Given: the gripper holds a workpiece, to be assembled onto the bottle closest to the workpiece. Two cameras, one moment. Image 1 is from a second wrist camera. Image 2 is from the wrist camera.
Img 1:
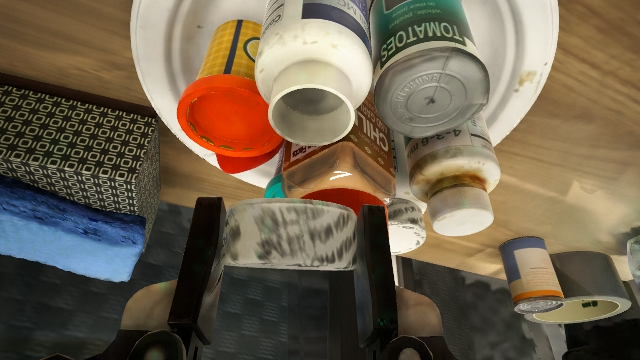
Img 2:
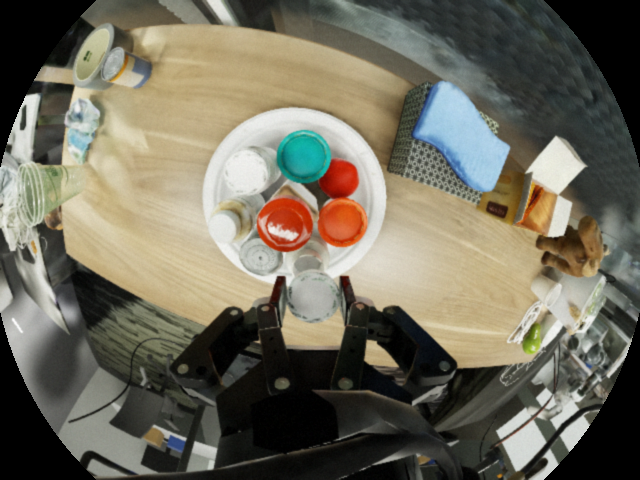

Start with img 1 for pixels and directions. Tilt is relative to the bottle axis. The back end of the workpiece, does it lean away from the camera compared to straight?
Yes
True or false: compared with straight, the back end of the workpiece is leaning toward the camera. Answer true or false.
false
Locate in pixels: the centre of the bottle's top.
(311, 118)
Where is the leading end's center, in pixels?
(293, 209)
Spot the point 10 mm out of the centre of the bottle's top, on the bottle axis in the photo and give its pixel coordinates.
(310, 139)
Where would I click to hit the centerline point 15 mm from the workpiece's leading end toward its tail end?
(290, 260)
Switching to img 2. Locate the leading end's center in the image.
(312, 292)
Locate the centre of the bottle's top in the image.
(307, 269)
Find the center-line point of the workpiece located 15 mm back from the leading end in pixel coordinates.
(312, 297)
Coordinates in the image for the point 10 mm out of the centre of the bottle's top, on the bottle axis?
(307, 275)
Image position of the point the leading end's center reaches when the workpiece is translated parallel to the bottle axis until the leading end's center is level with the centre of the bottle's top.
(311, 269)
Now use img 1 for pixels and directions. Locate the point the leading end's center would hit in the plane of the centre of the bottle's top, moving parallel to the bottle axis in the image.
(299, 117)
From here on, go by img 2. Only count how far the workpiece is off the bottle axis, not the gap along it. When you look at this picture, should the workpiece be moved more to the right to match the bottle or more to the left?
left
